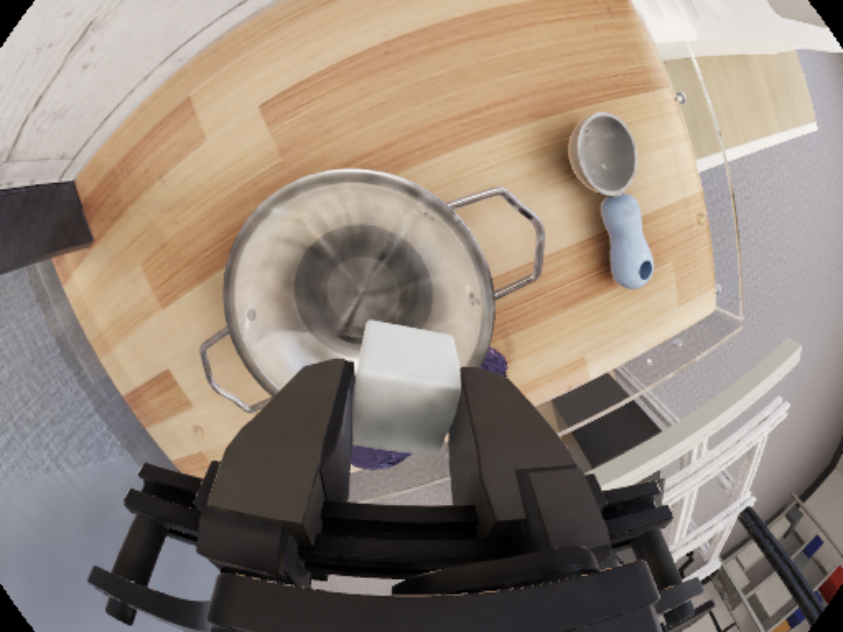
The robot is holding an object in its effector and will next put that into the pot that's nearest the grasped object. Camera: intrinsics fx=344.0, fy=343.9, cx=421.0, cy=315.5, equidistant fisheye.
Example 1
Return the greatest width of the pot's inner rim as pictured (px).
258 px
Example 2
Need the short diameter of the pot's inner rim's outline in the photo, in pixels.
239 px
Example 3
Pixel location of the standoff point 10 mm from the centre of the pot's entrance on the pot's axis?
(345, 327)
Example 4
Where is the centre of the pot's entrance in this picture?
(350, 316)
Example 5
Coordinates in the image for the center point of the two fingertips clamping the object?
(404, 383)
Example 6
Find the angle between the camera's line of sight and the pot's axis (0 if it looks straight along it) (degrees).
22 degrees
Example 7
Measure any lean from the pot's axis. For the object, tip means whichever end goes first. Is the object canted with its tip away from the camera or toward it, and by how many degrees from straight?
Tip toward the camera, 7°
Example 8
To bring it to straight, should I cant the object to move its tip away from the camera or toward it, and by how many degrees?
Tip away from the camera, 7°
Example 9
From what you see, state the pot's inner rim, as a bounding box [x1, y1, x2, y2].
[231, 180, 483, 423]
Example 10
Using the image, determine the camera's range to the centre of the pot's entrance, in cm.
11.7 cm
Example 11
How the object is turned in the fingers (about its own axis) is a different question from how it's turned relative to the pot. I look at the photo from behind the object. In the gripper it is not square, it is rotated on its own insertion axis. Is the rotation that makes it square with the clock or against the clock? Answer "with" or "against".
against
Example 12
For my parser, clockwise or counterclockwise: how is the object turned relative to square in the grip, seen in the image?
clockwise
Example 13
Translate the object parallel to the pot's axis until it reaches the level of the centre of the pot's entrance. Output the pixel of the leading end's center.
(403, 334)
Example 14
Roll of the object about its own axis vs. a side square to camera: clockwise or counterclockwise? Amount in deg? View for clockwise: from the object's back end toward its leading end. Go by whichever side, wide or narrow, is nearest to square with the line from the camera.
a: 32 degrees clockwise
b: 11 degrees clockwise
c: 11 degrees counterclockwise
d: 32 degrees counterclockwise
b
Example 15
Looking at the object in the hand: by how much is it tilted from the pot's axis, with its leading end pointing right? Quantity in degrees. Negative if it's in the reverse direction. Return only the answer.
-3
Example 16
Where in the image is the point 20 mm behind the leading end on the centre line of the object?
(401, 408)
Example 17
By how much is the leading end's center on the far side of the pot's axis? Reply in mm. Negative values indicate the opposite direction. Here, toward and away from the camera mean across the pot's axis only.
1.5
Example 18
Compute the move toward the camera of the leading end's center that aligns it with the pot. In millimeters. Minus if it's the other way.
1.5
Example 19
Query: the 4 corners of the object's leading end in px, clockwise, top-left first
(367, 317), (453, 333), (432, 398), (355, 385)
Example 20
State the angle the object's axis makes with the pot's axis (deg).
8 degrees
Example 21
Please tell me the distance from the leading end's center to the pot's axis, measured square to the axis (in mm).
19.0 mm
